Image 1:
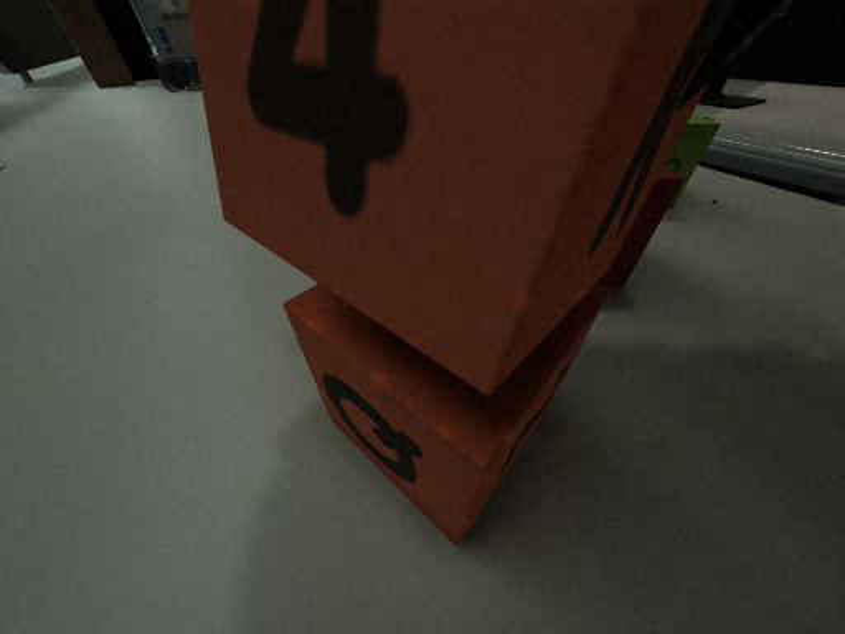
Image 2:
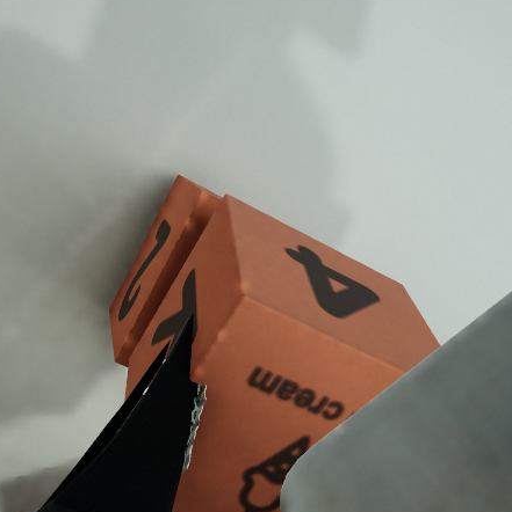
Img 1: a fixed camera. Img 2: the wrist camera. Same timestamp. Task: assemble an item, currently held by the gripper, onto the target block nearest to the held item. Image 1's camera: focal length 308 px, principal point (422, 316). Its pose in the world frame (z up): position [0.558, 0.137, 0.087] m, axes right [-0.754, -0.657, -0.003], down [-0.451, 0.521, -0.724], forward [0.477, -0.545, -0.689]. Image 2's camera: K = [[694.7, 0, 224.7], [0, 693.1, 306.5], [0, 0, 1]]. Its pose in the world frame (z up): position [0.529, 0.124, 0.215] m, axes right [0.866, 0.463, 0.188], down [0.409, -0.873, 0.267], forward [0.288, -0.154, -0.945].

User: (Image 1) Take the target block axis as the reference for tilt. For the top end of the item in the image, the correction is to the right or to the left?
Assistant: left
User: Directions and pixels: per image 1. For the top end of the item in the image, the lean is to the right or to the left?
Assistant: right
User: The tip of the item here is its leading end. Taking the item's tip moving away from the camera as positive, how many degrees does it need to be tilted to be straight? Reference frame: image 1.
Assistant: 12°
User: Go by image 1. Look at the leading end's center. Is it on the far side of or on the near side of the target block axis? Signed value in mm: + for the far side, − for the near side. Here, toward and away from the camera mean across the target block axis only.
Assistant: -2
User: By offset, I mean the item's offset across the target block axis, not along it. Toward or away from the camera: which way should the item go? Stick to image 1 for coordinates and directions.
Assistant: Away from the camera
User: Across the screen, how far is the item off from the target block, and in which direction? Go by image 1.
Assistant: 3 mm to the left
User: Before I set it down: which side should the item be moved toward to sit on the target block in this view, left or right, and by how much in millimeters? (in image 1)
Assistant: Right, 3 millimeters
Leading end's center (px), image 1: (435, 249)
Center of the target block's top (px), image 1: (449, 295)
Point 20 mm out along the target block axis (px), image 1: (456, 201)
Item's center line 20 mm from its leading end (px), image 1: (462, 118)
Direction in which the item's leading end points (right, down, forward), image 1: [-0.17, 0.83, 0.53]
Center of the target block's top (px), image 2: (241, 317)
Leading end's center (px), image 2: (263, 322)
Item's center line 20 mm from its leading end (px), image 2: (273, 367)
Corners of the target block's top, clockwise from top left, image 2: (202, 189), (365, 274), (276, 431), (113, 362)
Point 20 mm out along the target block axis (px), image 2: (259, 341)
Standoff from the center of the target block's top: 12 mm
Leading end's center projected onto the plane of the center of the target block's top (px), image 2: (252, 308)
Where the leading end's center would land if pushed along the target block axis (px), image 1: (434, 300)
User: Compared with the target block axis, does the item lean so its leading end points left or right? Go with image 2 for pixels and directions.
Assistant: Right
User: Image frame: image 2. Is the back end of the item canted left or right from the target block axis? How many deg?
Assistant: 7° left
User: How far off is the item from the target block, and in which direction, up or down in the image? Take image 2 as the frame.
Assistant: 2 mm up
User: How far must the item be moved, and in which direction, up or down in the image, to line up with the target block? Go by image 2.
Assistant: 2 mm down
